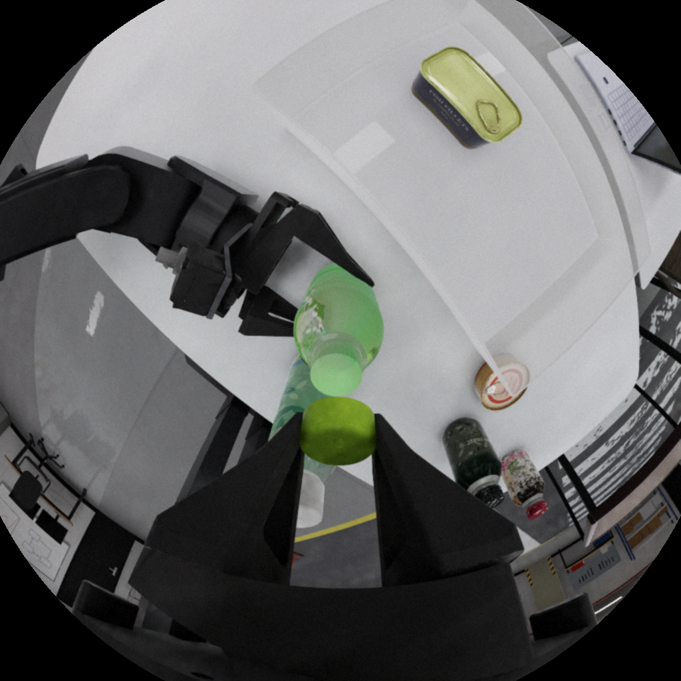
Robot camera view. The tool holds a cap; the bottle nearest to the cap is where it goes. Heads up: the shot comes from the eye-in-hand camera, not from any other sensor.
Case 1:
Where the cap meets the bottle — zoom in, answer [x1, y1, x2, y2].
[280, 320, 420, 460]
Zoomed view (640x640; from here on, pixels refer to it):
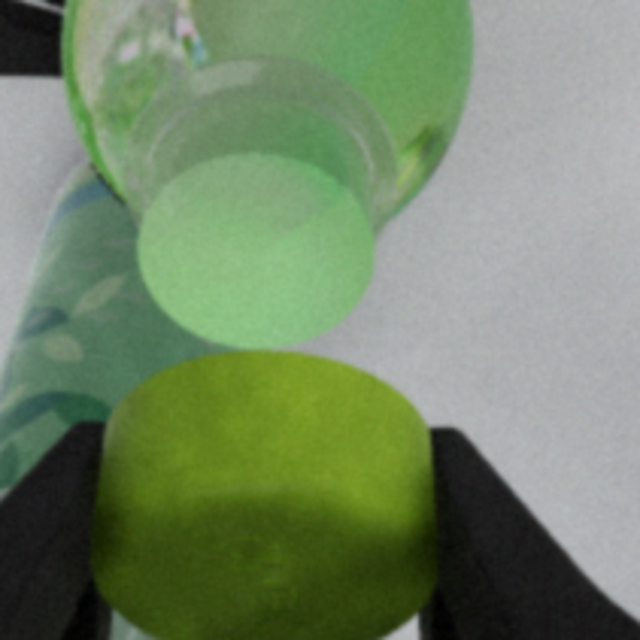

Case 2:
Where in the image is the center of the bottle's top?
[256, 256]

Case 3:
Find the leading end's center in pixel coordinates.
[267, 462]

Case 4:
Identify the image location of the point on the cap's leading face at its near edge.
[272, 350]

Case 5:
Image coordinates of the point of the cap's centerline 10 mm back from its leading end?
[264, 552]

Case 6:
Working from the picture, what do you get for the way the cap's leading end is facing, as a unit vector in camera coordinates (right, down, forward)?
[0.03, -0.56, 0.83]

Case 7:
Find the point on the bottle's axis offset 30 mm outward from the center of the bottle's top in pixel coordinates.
[247, 448]

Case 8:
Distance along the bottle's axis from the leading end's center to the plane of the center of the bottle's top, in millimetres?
27.2 mm

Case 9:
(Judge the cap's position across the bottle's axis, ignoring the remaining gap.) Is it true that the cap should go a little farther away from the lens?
No

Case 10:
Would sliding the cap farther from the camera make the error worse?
Yes

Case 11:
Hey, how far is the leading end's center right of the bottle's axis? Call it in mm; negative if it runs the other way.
1.8

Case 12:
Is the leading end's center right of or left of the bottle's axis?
Right

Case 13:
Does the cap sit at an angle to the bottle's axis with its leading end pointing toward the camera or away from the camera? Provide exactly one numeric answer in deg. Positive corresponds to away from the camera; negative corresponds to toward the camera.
-8

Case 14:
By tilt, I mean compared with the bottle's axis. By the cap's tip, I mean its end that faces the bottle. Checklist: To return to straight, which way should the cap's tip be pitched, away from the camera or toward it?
The tip should be pitched 8° away from the camera.
